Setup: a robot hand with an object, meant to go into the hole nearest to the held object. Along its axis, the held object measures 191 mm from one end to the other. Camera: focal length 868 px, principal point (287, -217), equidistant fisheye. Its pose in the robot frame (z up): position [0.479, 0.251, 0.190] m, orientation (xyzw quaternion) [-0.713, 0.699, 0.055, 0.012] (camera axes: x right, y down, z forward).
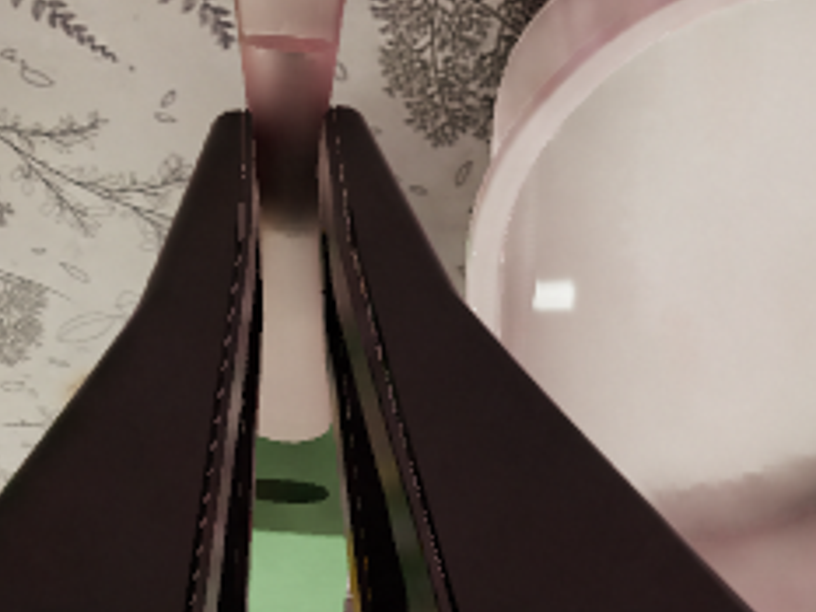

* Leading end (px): (284, 438)
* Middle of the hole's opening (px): (283, 491)
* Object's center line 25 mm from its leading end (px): (285, 375)
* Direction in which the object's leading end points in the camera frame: [-0.01, 0.93, 0.36]
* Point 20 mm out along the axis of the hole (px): (284, 428)
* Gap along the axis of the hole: 22 mm
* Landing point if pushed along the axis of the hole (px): (283, 508)
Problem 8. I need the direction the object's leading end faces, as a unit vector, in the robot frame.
[-0.95, 0.02, -0.30]
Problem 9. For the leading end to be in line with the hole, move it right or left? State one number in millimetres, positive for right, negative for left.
0
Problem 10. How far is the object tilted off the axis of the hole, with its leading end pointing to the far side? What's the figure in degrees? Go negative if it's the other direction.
17
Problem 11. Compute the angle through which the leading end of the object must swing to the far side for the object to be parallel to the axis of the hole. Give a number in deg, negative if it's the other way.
-17
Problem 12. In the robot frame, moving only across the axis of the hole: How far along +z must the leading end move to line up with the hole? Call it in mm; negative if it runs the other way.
-5
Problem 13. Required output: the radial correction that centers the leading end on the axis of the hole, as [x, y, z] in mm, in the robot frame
[0.0, 0.5, -5.0]
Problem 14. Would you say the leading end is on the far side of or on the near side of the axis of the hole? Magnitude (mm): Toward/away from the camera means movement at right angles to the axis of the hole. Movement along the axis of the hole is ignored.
5 mm to the near side
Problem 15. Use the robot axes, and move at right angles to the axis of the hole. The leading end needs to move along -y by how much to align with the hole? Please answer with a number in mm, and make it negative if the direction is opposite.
-1
